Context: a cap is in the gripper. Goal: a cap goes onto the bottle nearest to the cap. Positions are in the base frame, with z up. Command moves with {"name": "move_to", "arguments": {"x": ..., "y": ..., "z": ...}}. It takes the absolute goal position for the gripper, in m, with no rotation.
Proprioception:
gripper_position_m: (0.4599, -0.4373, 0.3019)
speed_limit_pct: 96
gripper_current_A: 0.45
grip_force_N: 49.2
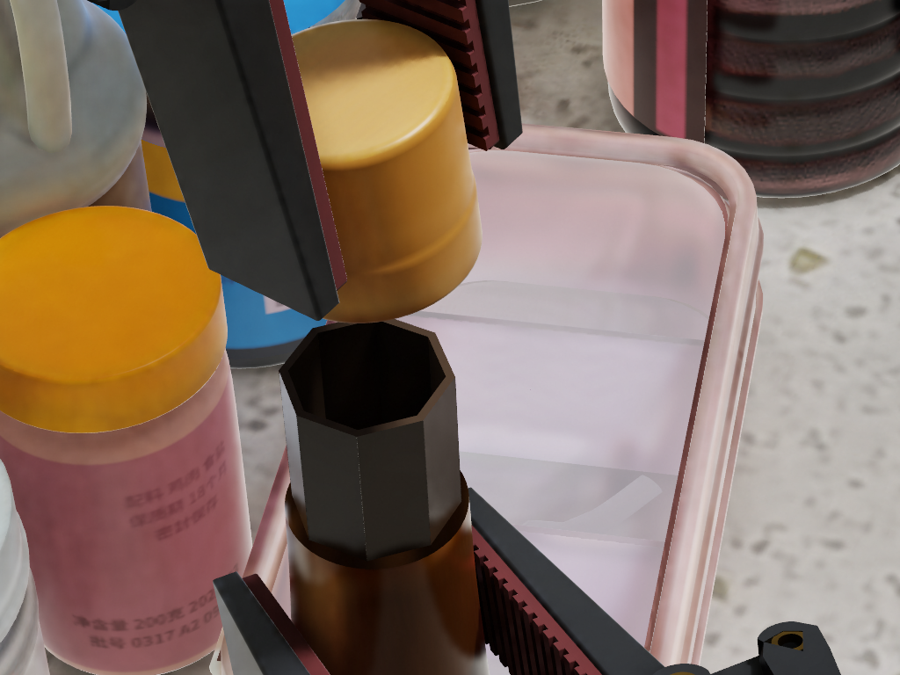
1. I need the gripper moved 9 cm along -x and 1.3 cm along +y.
{"name": "move_to", "arguments": {"x": 0.3699, "y": -0.4243, "z": 0.3019}}
